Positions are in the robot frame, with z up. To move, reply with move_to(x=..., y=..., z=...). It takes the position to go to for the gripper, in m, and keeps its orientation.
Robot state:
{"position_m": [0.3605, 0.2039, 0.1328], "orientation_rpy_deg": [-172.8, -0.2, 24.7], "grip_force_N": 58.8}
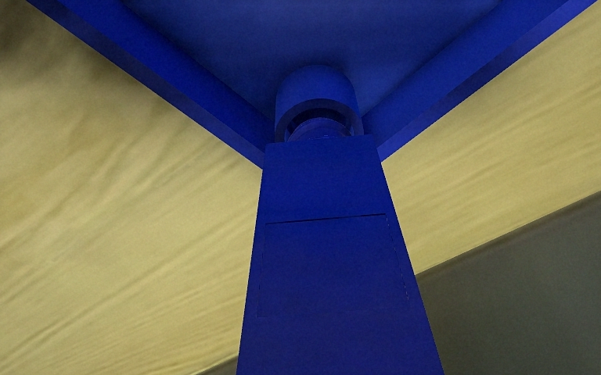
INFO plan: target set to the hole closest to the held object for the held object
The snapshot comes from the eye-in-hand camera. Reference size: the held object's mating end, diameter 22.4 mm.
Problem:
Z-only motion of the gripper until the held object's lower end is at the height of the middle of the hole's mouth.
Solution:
move_to(x=0.3605, y=0.2039, z=0.1258)

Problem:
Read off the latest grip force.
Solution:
58.8 N
